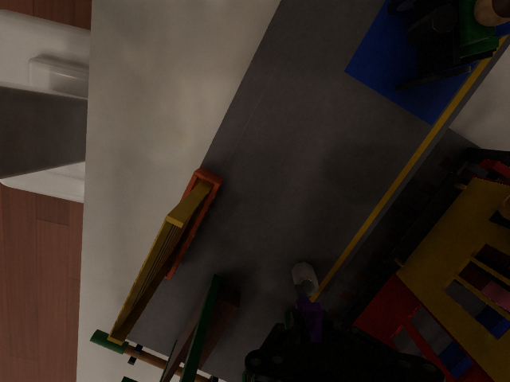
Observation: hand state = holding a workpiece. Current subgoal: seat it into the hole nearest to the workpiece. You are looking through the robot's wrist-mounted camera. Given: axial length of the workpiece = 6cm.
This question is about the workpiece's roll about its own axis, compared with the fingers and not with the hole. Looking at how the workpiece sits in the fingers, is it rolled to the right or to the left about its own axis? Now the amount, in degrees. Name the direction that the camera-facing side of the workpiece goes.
Hard to tell from this view: probably between 13° left and 19° right. I'd look again from closer, or from another side.

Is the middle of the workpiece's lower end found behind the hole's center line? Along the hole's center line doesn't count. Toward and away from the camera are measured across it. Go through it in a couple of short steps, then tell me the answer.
Leading end at (297, 287), hole at (307, 286)
Gap along the axis ≈ 7.9 mm
Pushed straight in, it lands at (296, 281)
Its miss has a component of 7.1 px toward the viewer
Scale that way ≈ 0.91 px/mm
Offset = 7.1 / 0.91 = 7.8 mm
Answer: No

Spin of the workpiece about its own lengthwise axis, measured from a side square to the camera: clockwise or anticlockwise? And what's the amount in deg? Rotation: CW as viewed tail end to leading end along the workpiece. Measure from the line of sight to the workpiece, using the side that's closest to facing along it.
Can't tell exactly from this view: somewhere between 41° clockwise and 8° clockwise. A closer look or another angle would help.

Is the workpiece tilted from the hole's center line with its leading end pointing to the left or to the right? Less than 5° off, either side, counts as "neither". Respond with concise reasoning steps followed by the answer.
Leading end at (297, 287)
50 mm back along its center line: (310, 325)
If it were straight, that would be at (308, 332)
The difference has a component of 3.3 px to the right
At about 1.41 px/mm, that's 3.3 / 1.41 = 2.3 mm
Its tail end leans asin(2.3 / 50) = 3° that way, so its leading end points to the left
Answer: neither

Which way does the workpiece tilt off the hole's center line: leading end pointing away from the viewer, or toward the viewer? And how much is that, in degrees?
Away, 7°

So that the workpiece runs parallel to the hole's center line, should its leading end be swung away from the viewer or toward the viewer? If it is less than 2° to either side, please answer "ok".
Toward
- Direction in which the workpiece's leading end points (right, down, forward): [0.01, -0.14, 0.99]
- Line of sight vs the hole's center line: 38°
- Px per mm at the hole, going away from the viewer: 0.9
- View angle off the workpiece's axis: 31°
